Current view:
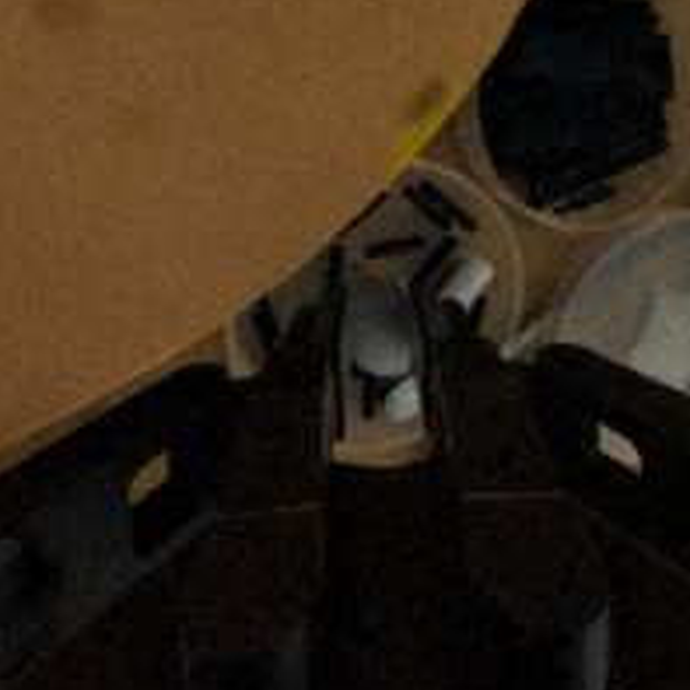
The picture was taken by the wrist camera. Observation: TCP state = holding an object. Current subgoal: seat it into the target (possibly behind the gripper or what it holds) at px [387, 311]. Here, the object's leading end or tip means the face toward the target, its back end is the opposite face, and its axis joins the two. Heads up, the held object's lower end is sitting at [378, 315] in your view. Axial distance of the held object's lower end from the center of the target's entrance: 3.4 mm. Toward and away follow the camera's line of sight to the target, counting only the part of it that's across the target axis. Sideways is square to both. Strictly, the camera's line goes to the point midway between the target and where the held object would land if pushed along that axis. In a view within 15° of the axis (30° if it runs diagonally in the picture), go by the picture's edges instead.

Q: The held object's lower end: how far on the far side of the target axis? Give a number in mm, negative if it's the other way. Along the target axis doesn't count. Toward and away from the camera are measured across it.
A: -2.9
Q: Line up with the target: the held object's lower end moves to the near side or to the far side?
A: Far side
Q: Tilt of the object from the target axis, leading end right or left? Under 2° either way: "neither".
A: Right
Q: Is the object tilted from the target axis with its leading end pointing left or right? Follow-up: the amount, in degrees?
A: 17° right
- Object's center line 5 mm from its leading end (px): [379, 326]
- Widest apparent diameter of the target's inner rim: 306 px
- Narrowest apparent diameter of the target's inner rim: 262 px
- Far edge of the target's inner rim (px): [454, 412]
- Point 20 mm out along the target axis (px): [411, 346]
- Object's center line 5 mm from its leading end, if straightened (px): [383, 323]
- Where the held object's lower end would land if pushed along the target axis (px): [375, 310]
